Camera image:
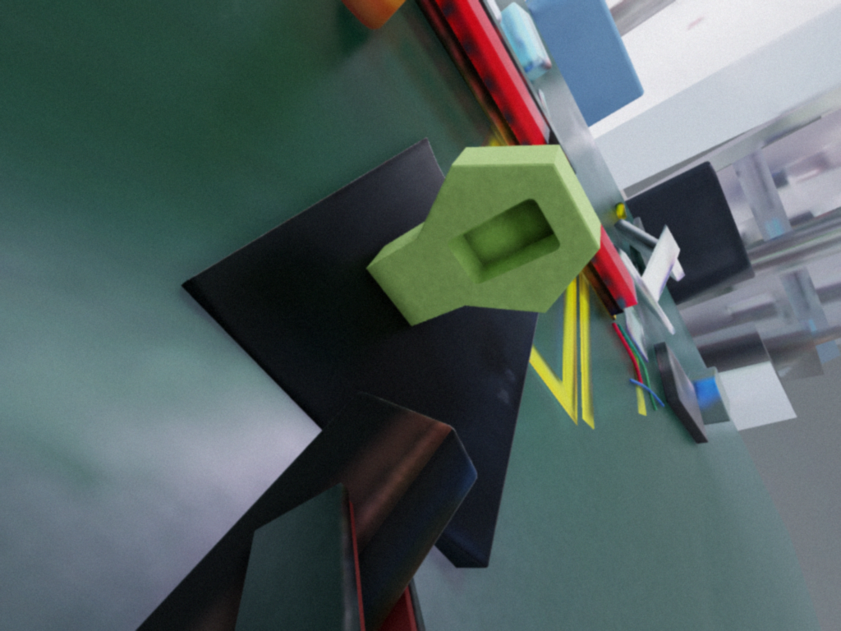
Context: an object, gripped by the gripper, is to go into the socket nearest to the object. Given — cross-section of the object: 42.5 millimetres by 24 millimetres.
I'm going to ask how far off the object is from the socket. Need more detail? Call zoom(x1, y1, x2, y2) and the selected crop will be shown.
zoom(200, 140, 630, 570)
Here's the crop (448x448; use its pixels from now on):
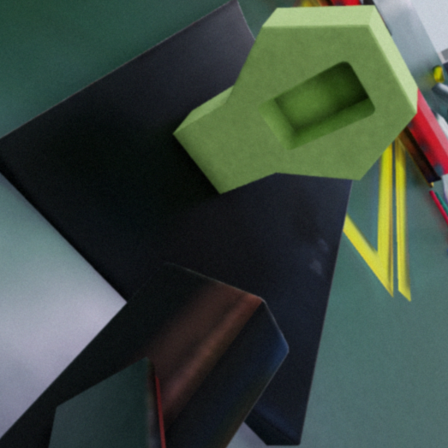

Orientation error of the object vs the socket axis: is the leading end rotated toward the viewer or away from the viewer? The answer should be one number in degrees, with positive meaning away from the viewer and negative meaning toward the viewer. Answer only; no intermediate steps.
-15

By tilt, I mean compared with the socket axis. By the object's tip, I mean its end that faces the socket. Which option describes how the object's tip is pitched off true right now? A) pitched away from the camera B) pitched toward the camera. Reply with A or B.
B

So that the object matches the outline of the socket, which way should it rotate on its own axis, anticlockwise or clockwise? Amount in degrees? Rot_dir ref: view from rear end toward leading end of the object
16° anticlockwise

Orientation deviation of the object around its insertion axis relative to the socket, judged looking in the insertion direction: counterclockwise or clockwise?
clockwise

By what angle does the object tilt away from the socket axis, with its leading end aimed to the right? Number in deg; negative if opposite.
15

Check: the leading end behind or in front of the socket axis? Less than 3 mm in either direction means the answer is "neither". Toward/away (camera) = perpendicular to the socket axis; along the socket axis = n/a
behind

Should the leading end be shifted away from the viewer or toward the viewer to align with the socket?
toward
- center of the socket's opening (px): (314, 109)
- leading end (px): (225, 300)
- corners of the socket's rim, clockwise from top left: (255, 106), (346, 58), (378, 112), (286, 152)
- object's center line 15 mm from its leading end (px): (194, 340)
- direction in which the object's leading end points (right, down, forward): [0.60, -0.63, 0.50]

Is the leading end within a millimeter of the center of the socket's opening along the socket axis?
no
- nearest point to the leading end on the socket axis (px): (254, 261)
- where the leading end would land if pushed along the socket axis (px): (290, 146)
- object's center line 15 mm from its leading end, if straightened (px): (208, 342)
